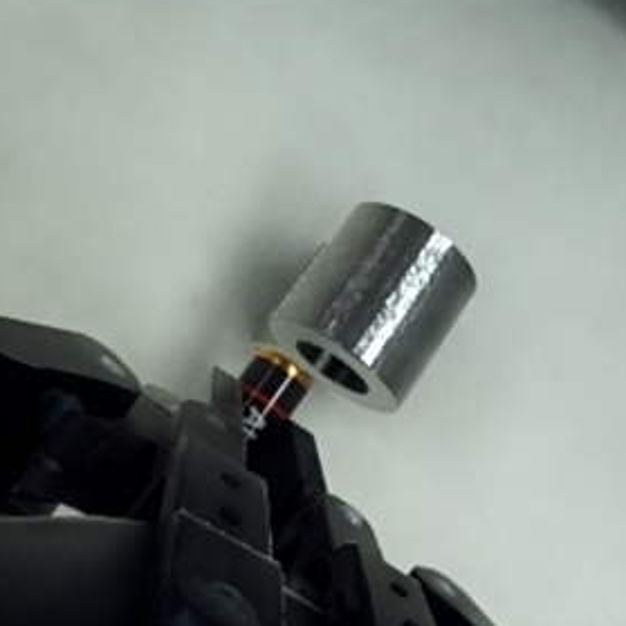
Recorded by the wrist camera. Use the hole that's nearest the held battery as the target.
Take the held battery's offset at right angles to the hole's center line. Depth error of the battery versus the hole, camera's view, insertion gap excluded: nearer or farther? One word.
nearer
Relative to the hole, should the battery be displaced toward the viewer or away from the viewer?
Away from the viewer
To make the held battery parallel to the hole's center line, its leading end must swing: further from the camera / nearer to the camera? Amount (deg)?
0 degrees
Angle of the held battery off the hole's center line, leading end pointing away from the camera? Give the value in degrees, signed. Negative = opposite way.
0
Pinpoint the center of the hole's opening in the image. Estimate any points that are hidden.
[332, 367]
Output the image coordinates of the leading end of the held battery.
[286, 365]
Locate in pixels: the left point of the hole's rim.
[295, 342]
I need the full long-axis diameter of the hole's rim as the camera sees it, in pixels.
88
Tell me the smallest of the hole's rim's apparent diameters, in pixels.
23
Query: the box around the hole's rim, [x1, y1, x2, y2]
[295, 340, 369, 394]
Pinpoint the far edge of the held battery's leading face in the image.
[282, 372]
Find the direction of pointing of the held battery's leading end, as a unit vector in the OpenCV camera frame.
[0.55, -0.77, 0.32]
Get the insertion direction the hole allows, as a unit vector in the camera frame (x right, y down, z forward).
[0.56, -0.76, 0.32]
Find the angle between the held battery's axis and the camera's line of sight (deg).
77
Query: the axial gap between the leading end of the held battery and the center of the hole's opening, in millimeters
6.7
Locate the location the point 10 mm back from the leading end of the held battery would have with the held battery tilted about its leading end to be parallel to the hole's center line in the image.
[259, 403]
